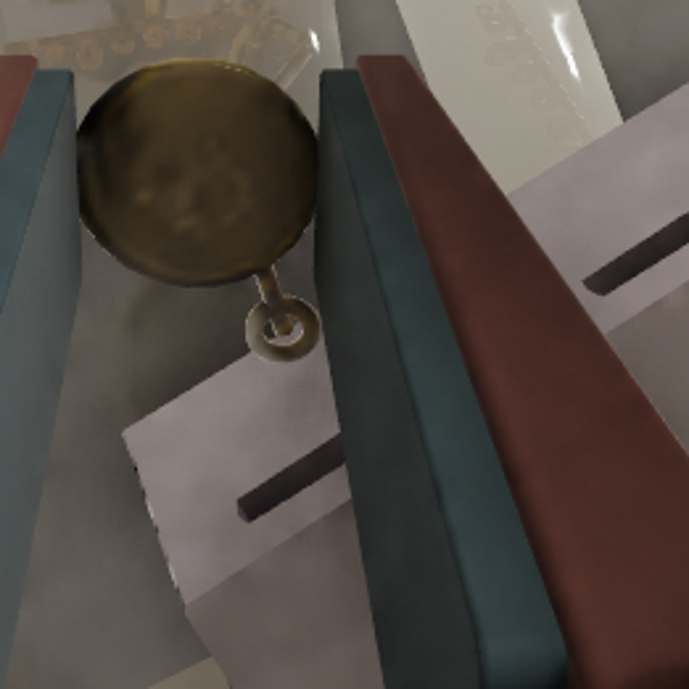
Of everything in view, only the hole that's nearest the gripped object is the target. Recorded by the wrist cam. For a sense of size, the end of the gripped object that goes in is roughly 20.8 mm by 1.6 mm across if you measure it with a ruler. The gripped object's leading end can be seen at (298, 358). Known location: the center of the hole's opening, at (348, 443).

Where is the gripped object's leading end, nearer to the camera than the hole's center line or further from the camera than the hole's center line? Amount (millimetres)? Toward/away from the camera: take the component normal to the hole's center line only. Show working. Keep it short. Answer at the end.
Leading end at (298, 358), hole at (348, 443)
Gap along the axis ≈ 8.5 mm
Pushed straight in, it lands at (336, 428)
Its miss has a component of 19.1 px further from the camera
Scale that way ≈ 6.68 px/mm
Offset = 19.1 / 6.68 = 2.9 mm
So: further, 2.9 mm
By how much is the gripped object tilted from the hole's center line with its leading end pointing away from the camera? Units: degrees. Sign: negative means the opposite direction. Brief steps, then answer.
If it were straight, the gripped object would be seen about 58° from end-on
It's seen about 54° from end-on
Its rear end leans 58 - 54 = 4° nearer to the camera, so its leading end points further from the camera
So: 4
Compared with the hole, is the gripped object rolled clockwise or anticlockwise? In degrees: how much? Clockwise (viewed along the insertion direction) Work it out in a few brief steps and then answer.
Across its leading end, its midline runs from (270, 369) to (326, 347)
Matched to the hole, that would run from (272, 374) to (324, 342)
So it's rolled about 17° clockwise
So: clockwise, 17°
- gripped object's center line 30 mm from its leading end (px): (147, 86)
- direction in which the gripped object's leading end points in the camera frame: [0.42, 0.82, 0.38]
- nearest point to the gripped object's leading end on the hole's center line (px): (309, 372)
